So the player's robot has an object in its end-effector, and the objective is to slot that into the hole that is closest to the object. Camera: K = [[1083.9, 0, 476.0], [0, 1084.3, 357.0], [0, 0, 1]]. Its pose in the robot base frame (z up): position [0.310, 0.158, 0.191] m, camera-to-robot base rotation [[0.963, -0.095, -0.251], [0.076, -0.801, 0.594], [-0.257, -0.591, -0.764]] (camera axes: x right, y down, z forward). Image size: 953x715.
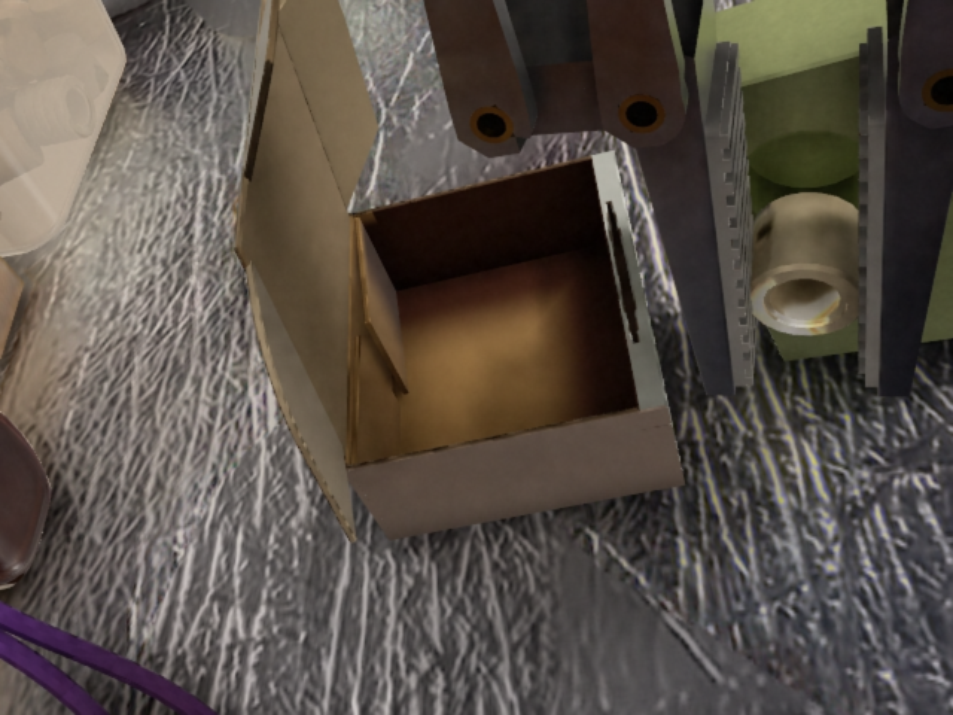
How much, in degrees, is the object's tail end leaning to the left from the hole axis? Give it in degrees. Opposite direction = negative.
1
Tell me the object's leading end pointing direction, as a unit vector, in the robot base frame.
[0.14, 0.99, 0.03]
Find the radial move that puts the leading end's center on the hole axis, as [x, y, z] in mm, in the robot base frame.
[-0.1, 0.0, 5.6]
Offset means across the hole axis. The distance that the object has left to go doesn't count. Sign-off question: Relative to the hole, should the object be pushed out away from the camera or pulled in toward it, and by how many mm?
In toward the camera, 5.6 mm
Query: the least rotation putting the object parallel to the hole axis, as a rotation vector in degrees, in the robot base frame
[-1, 0, 1]
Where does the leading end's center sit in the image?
(808, 227)
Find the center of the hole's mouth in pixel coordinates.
(807, 181)
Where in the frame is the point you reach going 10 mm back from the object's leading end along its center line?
(806, 272)
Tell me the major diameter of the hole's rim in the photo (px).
141
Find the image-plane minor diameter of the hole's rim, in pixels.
96
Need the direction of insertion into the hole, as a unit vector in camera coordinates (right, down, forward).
[0.19, -0.81, 0.56]
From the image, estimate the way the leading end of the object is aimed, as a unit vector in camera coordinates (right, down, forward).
[0.20, -0.82, 0.53]
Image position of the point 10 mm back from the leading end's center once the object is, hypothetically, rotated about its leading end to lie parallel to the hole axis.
(807, 272)
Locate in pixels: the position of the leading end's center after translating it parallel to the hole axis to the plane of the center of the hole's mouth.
(809, 204)
